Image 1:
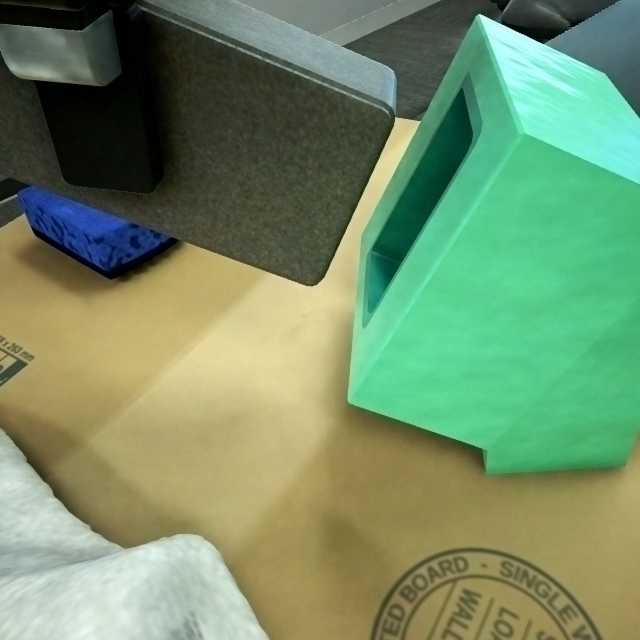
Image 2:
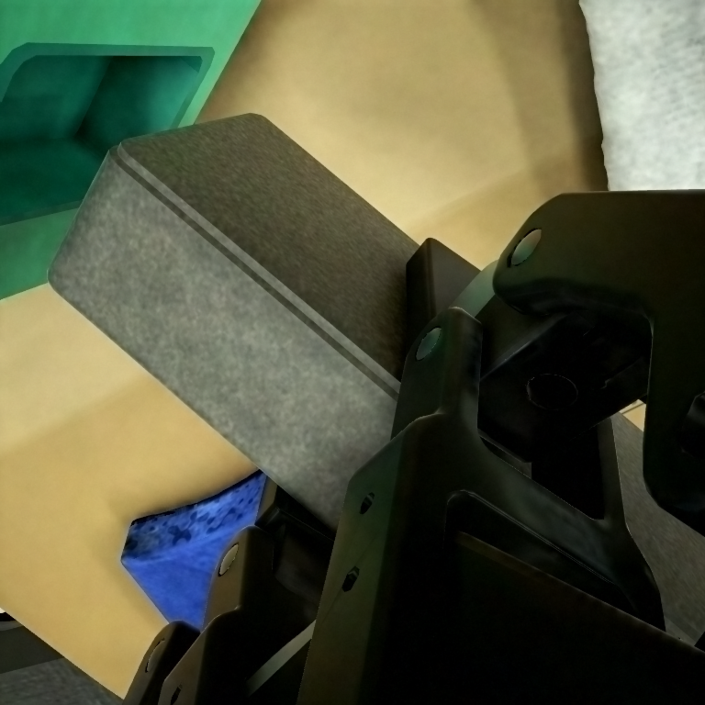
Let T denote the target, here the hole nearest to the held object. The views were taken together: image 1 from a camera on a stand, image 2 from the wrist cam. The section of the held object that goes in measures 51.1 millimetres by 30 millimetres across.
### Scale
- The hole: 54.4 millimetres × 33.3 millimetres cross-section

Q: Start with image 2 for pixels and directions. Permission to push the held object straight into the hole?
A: Yes. It's lined up and straight, so guide it straight in.
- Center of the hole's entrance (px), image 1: (412, 206)
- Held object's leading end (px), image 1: (359, 185)
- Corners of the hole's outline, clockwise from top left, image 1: (461, 84), (475, 141), (366, 321), (370, 250)
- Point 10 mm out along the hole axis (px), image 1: (377, 192)
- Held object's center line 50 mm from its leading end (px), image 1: (165, 110)
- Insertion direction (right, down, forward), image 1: [0.93, 0.33, 0.17]
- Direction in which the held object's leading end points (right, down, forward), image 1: [0.93, 0.33, 0.14]
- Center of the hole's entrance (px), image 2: (92, 134)
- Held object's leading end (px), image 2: (155, 184)
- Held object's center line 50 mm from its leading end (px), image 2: (369, 361)
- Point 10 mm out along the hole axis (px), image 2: (134, 168)
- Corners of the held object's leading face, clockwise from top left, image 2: (109, 133), (253, 107), (186, 219), (35, 279)
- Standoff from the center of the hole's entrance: 15 mm
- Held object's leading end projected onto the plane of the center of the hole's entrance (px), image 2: (93, 133)
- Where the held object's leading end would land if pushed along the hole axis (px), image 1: (412, 207)
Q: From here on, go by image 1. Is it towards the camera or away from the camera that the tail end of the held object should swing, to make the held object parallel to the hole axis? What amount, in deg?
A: Towards, 1°
